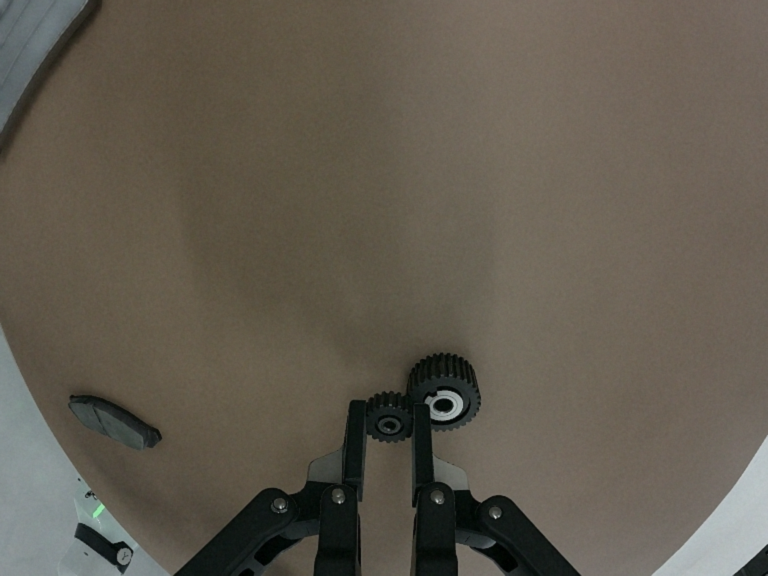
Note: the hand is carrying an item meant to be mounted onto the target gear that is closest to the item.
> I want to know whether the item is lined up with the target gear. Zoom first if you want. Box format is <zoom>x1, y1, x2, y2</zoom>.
<zoom>280, 250, 580, 550</zoom>
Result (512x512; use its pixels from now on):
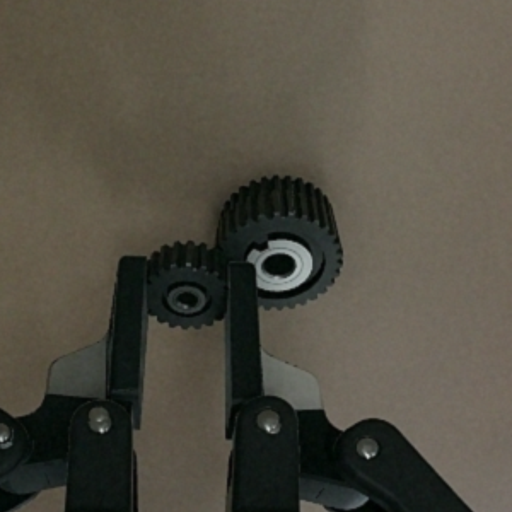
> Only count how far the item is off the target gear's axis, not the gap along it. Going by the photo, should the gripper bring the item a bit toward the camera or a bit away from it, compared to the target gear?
A bit toward the camera, 2 mm.
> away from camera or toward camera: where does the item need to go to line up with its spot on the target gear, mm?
toward camera, 2 mm
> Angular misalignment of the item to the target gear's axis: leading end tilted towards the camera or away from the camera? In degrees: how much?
0°
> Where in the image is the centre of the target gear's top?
[278, 266]
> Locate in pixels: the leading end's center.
[188, 274]
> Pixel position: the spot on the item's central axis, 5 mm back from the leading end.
[187, 287]
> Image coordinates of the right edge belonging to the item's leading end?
[233, 274]
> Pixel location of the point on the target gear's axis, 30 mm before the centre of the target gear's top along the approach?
[285, 357]
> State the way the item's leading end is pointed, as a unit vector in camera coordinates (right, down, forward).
[0.07, -0.35, 0.93]
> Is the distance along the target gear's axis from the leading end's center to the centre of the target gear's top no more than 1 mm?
yes
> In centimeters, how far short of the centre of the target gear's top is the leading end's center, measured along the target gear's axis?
0.0 cm
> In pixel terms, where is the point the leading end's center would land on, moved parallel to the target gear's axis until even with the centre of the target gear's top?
[188, 273]
